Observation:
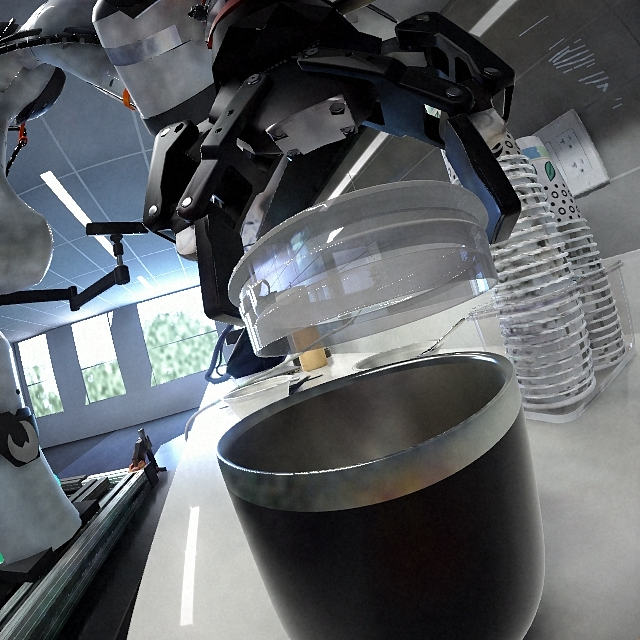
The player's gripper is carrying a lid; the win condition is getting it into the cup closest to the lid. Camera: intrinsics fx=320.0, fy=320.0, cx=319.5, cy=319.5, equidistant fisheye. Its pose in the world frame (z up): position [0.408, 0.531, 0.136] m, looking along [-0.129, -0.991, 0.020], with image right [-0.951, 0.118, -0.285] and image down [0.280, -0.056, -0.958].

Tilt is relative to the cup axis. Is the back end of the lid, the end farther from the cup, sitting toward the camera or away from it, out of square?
Away from it
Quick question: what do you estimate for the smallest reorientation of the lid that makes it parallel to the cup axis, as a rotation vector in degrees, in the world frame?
[-8, 2, 0]
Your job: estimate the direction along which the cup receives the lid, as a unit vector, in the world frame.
[0.00, 0.00, -1.00]
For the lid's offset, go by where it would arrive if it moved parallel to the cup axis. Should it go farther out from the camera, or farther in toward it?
Farther in toward the camera, 10 mm.
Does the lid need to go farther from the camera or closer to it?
Closer to the camera, by 10 mm.
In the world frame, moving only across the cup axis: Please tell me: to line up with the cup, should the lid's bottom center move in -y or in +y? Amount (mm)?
+y, 7 mm
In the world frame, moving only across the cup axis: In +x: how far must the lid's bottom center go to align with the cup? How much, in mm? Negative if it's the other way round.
12
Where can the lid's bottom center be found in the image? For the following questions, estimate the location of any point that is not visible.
[378, 324]
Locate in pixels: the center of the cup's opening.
[361, 398]
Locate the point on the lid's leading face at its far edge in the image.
[375, 334]
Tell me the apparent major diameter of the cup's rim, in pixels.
295 px
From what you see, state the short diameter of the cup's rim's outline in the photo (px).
85 px
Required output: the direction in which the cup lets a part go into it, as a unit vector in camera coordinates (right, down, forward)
[0.28, 0.96, -0.02]
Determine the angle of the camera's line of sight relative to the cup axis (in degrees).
75.6°
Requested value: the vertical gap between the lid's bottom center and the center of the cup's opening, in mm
17 mm
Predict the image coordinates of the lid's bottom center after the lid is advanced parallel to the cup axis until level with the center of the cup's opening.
[393, 380]
